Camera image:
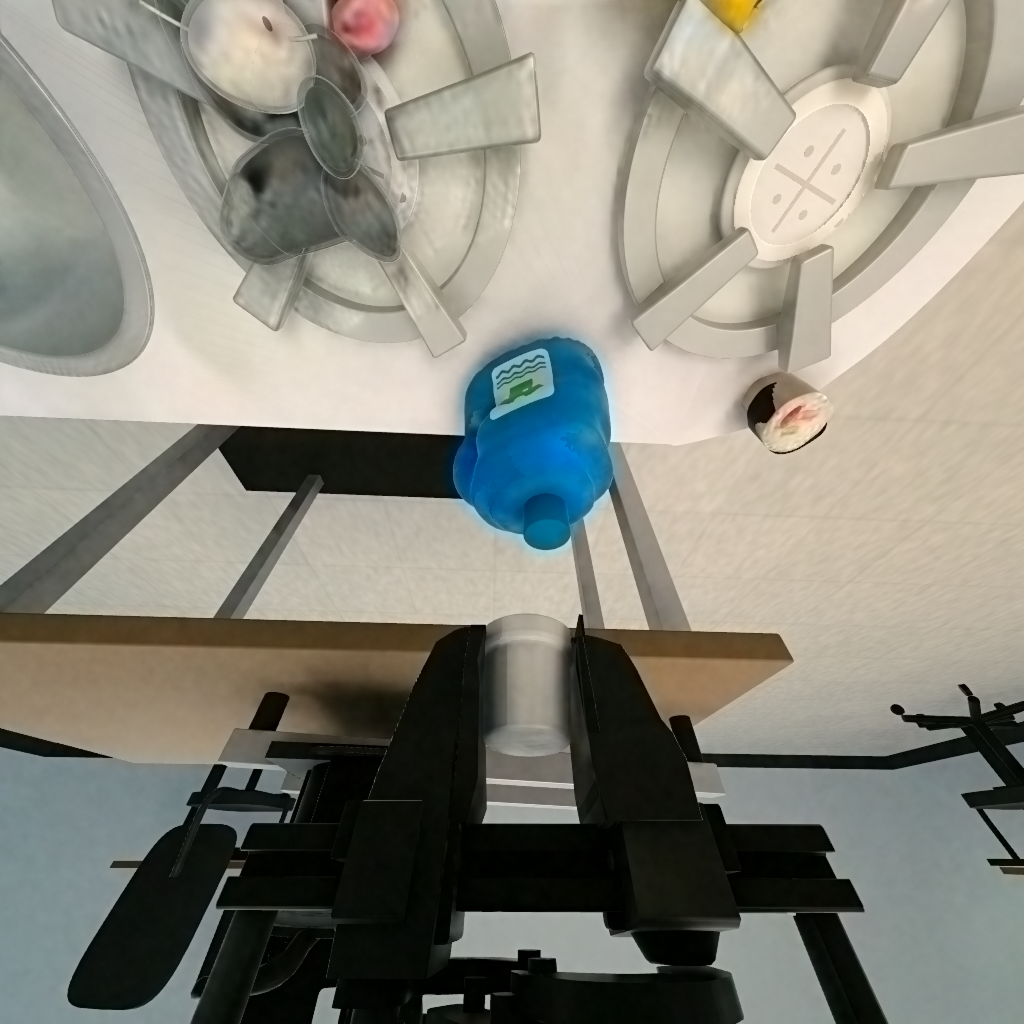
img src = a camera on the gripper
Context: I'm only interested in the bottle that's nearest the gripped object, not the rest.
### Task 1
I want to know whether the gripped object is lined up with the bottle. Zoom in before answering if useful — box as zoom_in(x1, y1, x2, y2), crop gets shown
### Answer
zoom_in(410, 470, 730, 790)
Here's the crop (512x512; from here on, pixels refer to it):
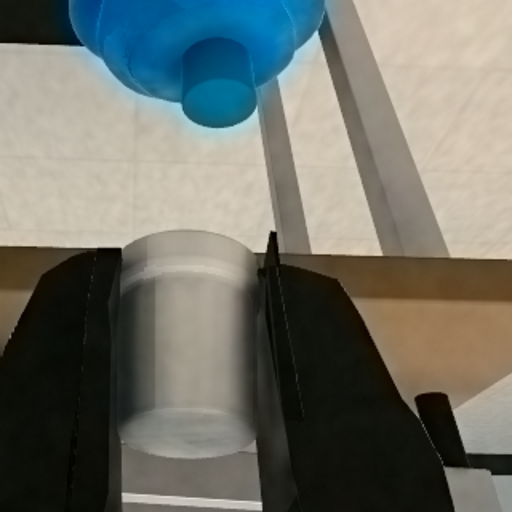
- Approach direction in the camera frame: [0.00, -0.71, 0.71]
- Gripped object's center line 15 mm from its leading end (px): (186, 366)
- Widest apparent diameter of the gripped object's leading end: 150 px
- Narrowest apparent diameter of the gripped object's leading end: 81 px
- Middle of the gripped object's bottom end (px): (185, 271)
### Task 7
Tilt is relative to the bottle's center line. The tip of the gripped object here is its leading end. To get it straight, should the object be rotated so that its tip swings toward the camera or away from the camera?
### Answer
Toward the camera
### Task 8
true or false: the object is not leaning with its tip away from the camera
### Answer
false
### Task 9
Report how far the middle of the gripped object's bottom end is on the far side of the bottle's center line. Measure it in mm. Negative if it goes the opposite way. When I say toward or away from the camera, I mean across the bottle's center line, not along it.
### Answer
3.3
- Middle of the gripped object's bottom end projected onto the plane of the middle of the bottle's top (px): (182, 118)
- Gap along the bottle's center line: 32.9 mm
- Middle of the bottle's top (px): (219, 105)
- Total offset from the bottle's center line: 8.5 mm
